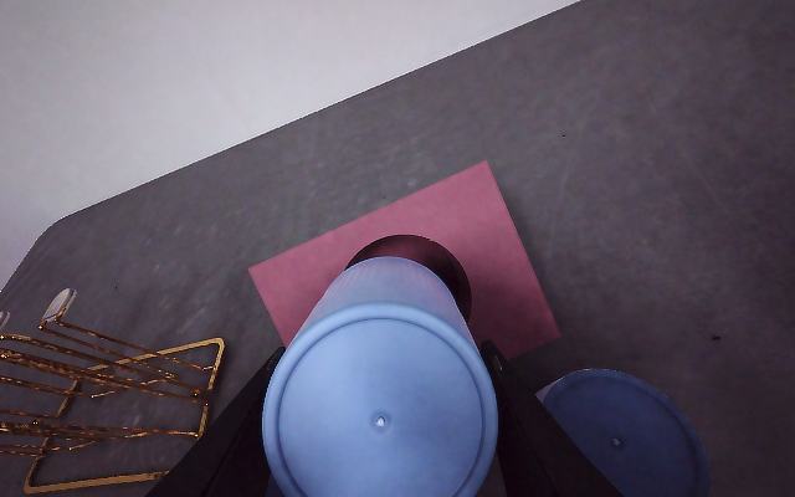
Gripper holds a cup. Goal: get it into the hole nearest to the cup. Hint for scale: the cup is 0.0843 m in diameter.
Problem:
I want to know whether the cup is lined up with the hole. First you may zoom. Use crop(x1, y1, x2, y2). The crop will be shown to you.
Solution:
crop(180, 127, 550, 497)
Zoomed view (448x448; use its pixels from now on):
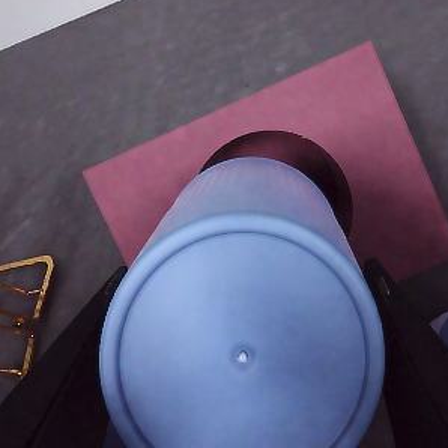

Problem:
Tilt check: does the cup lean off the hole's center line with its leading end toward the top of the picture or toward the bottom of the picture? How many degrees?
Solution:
Down, 6°

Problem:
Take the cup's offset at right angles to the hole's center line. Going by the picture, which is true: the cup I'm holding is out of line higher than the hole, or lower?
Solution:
lower

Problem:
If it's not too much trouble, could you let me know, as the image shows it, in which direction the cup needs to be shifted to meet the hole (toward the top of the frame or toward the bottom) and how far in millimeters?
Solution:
Toward the top of the frame, 12 mm
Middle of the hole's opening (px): [271, 212]
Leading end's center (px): [251, 244]
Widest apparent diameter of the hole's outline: 164 px
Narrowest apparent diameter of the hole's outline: 160 px
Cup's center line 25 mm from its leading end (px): [250, 257]
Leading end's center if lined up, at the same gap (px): [272, 220]
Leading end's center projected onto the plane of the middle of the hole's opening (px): [252, 233]
